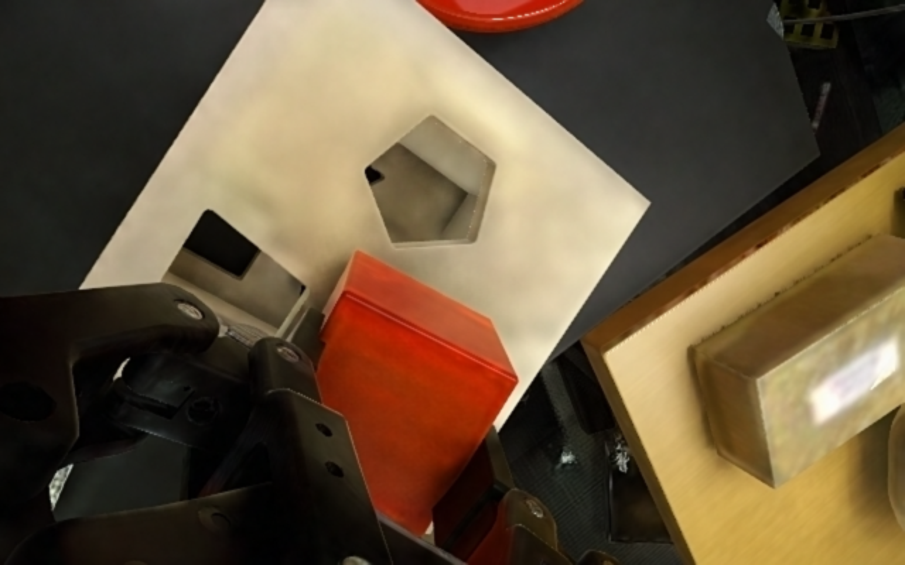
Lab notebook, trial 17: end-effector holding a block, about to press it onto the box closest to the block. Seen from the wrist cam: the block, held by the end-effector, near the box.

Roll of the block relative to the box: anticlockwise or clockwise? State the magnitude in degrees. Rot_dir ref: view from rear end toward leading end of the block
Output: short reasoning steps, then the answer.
Across its leading end, its midline runs from (318, 317) to (453, 384)
Matched to the box, that would run from (322, 311) to (449, 391)
So it's rolled about 6° anticlockwise
=> Anticlockwise, 6 degrees
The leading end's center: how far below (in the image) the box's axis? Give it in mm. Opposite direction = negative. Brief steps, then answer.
Leading end at (387, 352), box at (383, 274)
Gap along the axis ≈ 11.2 mm
Pushed straight on, it lands at (379, 339)
Its miss has a component of 64.9 px toward the bottom of the picture
Scale that way ≈ 3.06 px/mm
Offset = 64.9 / 3.06 = 21.2 mm
=> 21.2
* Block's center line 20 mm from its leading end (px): (386, 378)
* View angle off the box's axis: 20 degrees
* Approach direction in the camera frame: [-0.34, -0.25, 0.91]
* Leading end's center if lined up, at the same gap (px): (392, 283)
